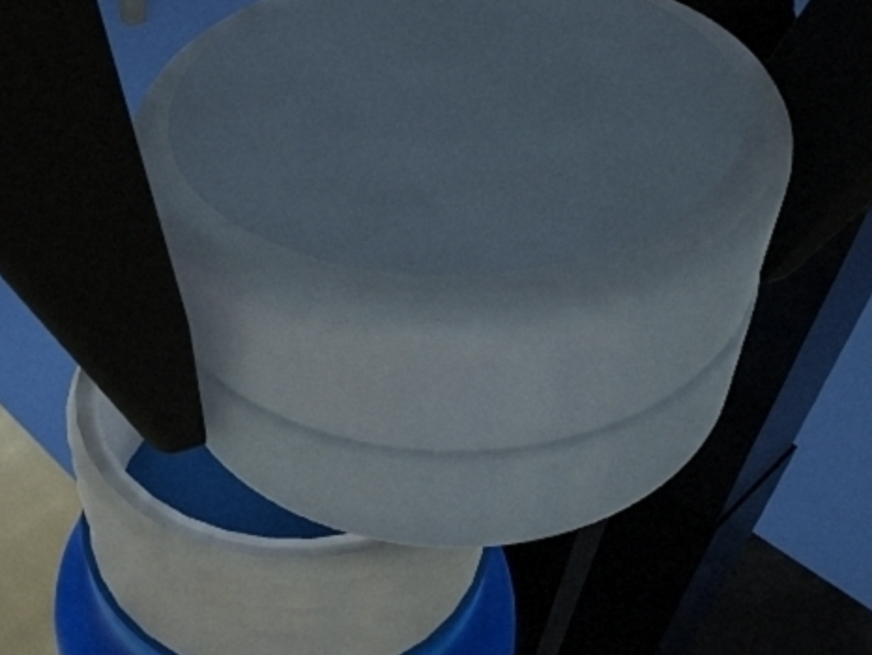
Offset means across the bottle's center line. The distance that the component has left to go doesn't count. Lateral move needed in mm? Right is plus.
-11 mm

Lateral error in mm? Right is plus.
11 mm

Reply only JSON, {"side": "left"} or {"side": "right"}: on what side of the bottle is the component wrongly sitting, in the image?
{"side": "right"}

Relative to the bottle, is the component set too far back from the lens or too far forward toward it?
Too far back from the lens, 2 mm.

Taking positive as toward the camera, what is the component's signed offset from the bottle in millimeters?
-2 mm

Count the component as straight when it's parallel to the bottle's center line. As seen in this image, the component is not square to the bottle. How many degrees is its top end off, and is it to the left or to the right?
5.9 degrees, to the left

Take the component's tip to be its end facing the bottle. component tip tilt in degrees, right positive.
5.9

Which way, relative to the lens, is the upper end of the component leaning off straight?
Toward the lens

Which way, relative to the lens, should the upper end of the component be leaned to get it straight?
Away from the lens
